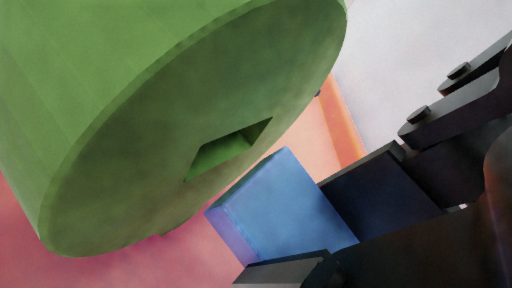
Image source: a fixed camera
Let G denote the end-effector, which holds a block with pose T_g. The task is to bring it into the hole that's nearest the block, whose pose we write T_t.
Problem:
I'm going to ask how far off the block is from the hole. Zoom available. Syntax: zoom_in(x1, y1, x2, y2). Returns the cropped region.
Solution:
zoom_in(110, 48, 350, 288)
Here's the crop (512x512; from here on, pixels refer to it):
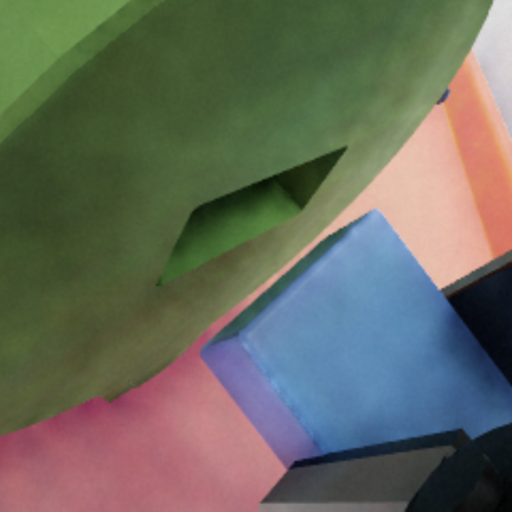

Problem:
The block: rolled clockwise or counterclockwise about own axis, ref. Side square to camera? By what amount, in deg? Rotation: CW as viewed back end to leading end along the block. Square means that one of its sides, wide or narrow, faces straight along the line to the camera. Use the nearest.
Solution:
Clockwise, 32 degrees

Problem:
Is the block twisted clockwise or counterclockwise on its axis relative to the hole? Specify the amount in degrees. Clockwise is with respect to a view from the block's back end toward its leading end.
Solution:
Counterclockwise, 11 degrees

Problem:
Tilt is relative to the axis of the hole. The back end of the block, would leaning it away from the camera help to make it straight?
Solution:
No

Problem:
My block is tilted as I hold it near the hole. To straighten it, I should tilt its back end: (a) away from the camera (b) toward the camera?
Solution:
b

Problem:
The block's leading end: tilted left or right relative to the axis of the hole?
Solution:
Right

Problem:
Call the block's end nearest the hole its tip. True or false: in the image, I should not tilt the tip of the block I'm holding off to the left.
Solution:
False

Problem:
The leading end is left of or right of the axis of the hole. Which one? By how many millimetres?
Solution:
Left, 2.6 mm

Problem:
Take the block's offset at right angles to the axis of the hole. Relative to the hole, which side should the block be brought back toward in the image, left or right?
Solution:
Right

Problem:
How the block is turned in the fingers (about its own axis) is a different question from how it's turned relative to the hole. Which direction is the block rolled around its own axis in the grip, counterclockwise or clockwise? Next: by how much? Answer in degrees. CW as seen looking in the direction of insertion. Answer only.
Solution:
Clockwise, 2 degrees
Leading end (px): (289, 274)
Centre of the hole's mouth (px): (259, 211)
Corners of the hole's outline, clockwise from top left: (194, 207), (350, 144), (300, 213), (150, 290)
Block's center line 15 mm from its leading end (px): (355, 360)
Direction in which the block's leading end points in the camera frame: [-0.60, -0.80, -0.02]
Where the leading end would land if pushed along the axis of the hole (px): (245, 224)
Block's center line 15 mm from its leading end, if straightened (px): (363, 360)
